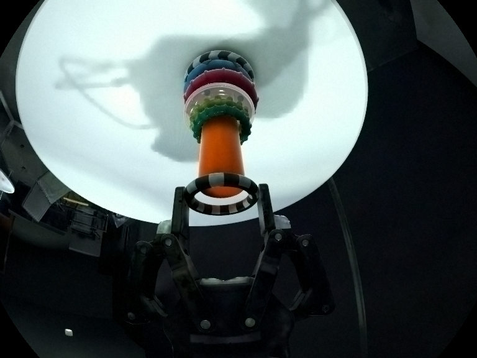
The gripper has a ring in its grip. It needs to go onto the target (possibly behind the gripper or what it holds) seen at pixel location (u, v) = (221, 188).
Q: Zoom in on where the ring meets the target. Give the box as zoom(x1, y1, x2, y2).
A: zoom(160, 130, 260, 230)
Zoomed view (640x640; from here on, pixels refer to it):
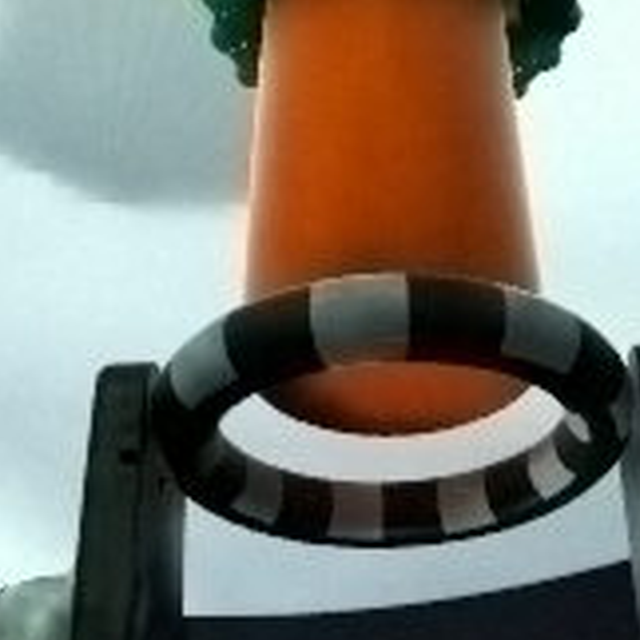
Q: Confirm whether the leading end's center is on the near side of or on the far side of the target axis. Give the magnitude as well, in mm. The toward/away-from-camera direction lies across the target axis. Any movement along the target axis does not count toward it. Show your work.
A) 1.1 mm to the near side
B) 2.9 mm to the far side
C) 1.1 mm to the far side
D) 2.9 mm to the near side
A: Leading end at (390, 397), target at (395, 377)
Gap along the axis ≈ 4.6 mm
Pushed straight on, it lands at (389, 365)
Its miss has a component of 11.3 px to the near side
Scale that way ≈ 3.9 px/mm
Offset = 11.3 / 3.9 = 2.9 mm
Answer: D
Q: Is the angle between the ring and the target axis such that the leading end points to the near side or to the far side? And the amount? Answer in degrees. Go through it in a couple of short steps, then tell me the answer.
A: Leading end at (390, 397)
10 mm back along its center line: (394, 469)
If it were straight, that would be at (393, 469)
The difference has a component of 0.2 px to the near side
At about 3.52 px/mm, that's 0.2 / 3.52 = 0.1 mm
Its rear end leans asin(0.1 / 10) = 1° that way, so its leading end points to the far side
Answer: far side, 1°
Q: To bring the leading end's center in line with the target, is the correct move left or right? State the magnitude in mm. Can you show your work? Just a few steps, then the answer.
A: Leading end at (390, 397), target at (395, 377)
Gap along the axis ≈ 4.6 mm
Pushed straight on, it lands at (389, 365)
Its miss has a component of 5.4 px left
Scale that way ≈ 7.79 px/mm
Offset = 5.4 / 7.79 = 0.7 mm
Answer: right, 0.7 mm
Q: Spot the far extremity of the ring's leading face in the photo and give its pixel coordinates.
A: (395, 492)
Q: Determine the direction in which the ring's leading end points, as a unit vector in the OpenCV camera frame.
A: [-0.09, -0.84, 0.54]
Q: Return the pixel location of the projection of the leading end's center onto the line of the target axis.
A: (396, 408)
